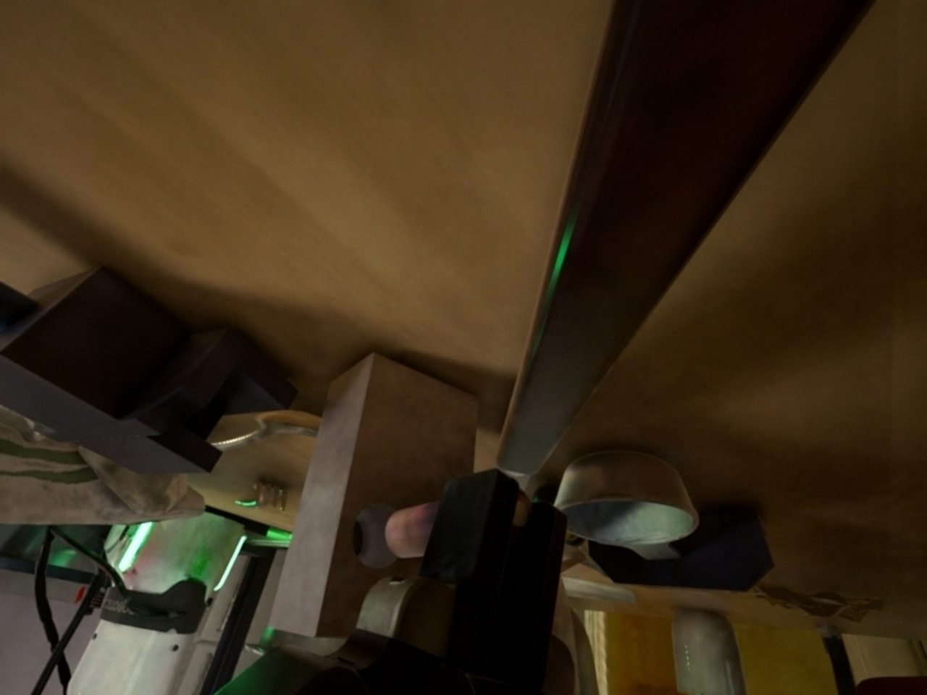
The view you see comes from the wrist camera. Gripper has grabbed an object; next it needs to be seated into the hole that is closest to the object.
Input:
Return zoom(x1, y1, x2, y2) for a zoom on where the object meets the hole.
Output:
zoom(310, 480, 440, 610)
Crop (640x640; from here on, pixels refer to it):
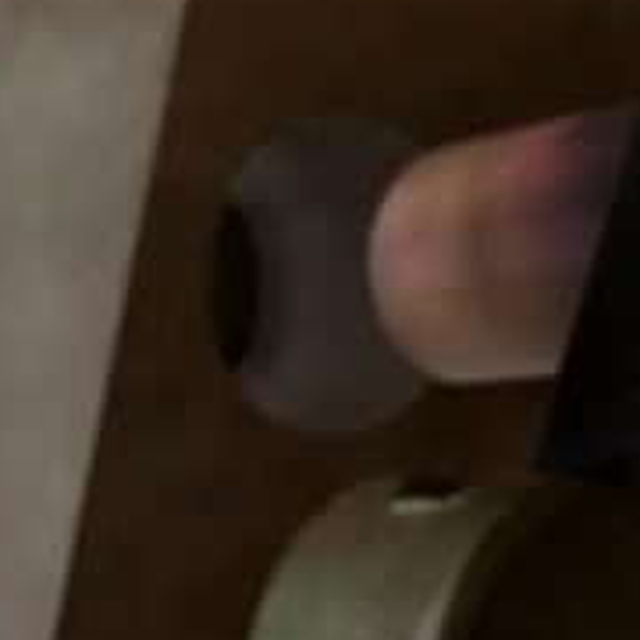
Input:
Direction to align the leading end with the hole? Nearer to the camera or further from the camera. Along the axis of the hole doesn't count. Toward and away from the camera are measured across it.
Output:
nearer
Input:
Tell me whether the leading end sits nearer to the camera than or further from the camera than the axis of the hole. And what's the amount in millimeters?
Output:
2 mm further
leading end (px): (460, 260)
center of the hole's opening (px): (342, 269)
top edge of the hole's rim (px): (334, 112)
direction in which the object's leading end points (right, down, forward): [-0.64, 0.38, 0.67]
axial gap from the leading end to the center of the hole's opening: 11 mm
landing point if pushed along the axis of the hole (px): (371, 272)
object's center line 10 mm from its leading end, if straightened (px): (549, 249)
